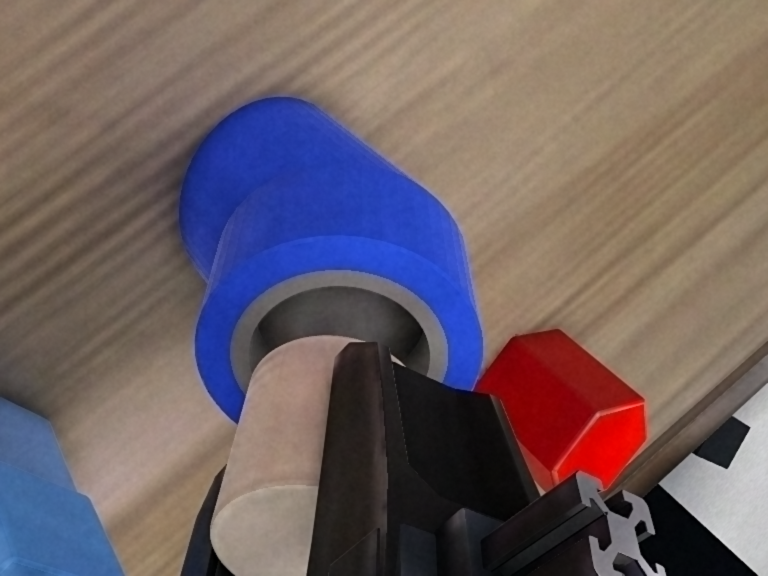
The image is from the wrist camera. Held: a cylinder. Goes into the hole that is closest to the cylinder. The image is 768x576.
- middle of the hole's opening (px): x=339, y=360
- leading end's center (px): x=335, y=397
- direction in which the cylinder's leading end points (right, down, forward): [0.07, -0.63, 0.78]
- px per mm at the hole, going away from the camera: 4.4
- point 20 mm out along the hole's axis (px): x=336, y=444
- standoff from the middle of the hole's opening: 7.4 mm
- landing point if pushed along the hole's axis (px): x=337, y=368

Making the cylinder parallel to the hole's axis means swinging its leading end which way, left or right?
left

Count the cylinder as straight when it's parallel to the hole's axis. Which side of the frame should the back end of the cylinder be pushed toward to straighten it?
Right

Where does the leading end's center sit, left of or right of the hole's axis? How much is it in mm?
left, 0.4 mm

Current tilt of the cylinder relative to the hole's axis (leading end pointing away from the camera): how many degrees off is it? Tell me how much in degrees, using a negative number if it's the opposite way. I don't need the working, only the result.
-4

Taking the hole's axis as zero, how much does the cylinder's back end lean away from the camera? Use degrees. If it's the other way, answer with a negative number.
+4

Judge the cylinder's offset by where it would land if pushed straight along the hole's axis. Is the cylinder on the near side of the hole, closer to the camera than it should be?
No

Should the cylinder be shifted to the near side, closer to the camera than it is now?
Yes
